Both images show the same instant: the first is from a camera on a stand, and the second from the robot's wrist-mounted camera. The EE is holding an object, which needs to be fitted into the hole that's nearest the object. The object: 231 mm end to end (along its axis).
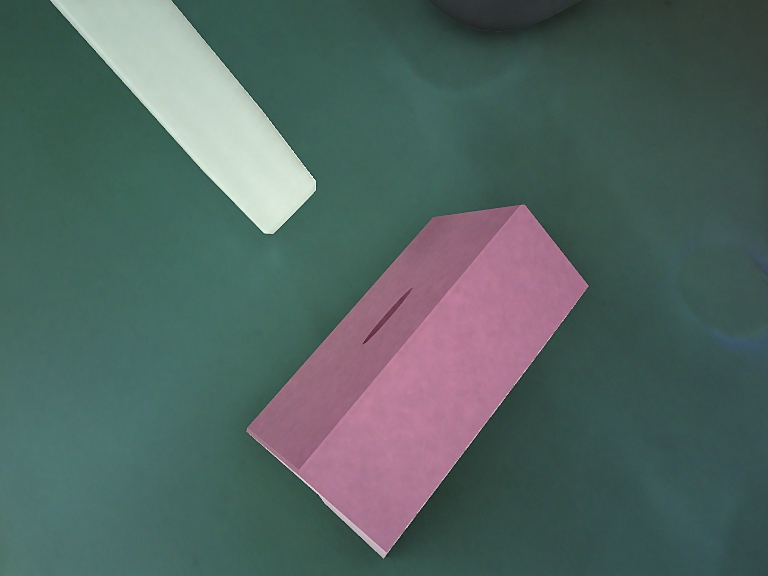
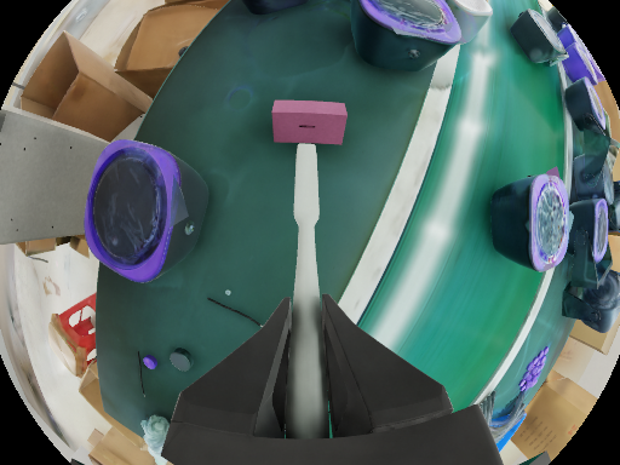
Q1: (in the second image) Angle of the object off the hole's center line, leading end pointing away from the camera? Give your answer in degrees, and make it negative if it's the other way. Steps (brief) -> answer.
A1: If it were straight, the object would be seen about 38° from end-on
It's seen about 29° from end-on
Its back end leans 38 - 29 = 9° nearer to the camera, so its leading end points further from the camera
=> 9
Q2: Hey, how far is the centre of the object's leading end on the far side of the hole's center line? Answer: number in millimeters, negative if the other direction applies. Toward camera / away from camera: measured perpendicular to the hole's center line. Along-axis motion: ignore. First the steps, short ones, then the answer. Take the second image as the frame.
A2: The second image: leading end at [306, 144], hole at [307, 126]
The first image: leading end at [294, 211], hole at [388, 315]
Let g be the gap along the axis, d the offset away from the second image's camera, and s the offset to the right in the second image
s ≈ -0.3 mm
In the second image it looks 17.1 mm out along the axis: 0.55 g + 0.83 d = 17.1
In the first image it looks 30.5 mm out along the axis: 0.93 g + 0.34 d - 0.11 s = 30.5
Solving: g = 33.3 mm, d = -1.5 mm
=> -1.5
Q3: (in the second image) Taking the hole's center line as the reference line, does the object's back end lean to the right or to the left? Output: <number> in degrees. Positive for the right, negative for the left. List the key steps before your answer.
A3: Leading end at [306, 144]
50 mm back along its center line: [306, 174]
If it were straight, that would be at [306, 181]
The difference has a component of 0.5 px to the right
At about 1.25 px/mm, that's 0.5 / 1.25 = 0.4 mm
Its back end leans asin(0.4 / 50) = 0° that way
=> 0
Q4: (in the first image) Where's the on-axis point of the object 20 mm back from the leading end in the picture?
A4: [233, 140]
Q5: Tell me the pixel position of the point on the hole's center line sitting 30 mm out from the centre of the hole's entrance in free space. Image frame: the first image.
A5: [301, 224]
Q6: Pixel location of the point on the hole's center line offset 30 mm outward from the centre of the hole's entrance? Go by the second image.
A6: [306, 143]
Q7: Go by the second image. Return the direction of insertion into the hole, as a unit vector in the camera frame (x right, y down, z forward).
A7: [0.00, -0.87, 0.50]
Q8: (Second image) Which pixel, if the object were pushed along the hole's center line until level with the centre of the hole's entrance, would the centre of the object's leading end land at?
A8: [306, 125]
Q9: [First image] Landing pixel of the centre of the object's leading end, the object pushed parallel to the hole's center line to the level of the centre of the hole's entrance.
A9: [391, 314]
